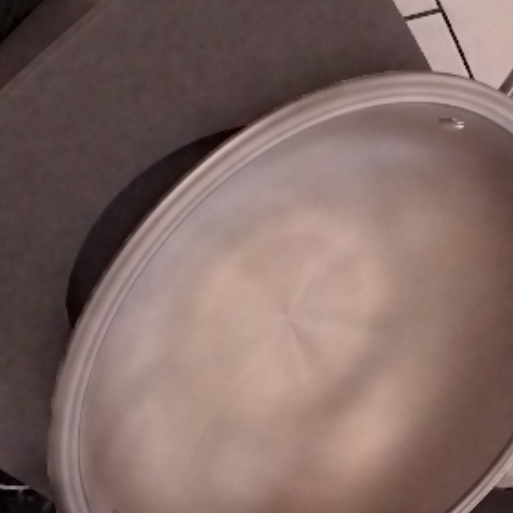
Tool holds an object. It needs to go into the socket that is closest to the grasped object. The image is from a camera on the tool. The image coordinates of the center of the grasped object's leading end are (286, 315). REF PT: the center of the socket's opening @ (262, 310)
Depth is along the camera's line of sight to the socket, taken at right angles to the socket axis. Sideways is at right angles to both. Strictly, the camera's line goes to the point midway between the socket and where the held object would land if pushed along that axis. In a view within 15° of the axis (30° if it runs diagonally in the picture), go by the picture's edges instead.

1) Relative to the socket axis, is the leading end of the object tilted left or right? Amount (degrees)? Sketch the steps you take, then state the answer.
Leading end at (286, 315)
30 mm back along its center line: (375, 403)
If it were straight, that would be at (343, 426)
The difference has a component of 38.2 px right
At about 6.51 px/mm, that's 38.2 / 6.51 = 5.9 mm
Its tail end leans asin(5.9 / 30) = 11° that way, so its leading end points left
Answer: Left, 11°

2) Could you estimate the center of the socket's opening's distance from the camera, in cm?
12.7 cm

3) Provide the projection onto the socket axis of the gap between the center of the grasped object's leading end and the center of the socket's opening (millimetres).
6.2 mm

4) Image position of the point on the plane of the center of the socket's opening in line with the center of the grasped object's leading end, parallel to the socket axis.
(276, 297)
